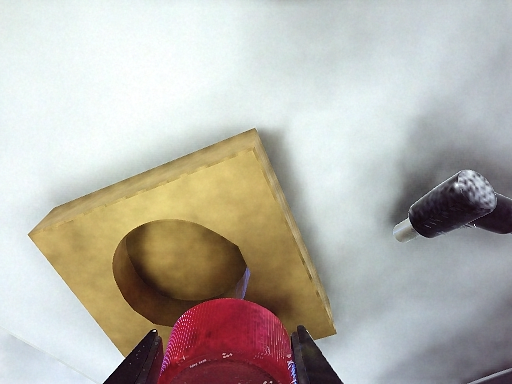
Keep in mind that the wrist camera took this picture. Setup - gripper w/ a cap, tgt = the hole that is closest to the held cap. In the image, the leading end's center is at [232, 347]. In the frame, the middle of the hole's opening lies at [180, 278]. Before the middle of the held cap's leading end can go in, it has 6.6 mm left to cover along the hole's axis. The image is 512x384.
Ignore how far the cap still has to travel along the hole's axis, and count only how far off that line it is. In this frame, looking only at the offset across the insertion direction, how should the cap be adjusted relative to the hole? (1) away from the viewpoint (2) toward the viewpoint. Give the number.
2

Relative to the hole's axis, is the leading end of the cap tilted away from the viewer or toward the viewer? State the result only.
away

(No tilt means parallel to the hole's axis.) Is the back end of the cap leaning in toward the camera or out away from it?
toward

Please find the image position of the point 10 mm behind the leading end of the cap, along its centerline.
[230, 378]

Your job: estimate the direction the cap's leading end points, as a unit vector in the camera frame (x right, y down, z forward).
[0.00, -0.37, 0.93]
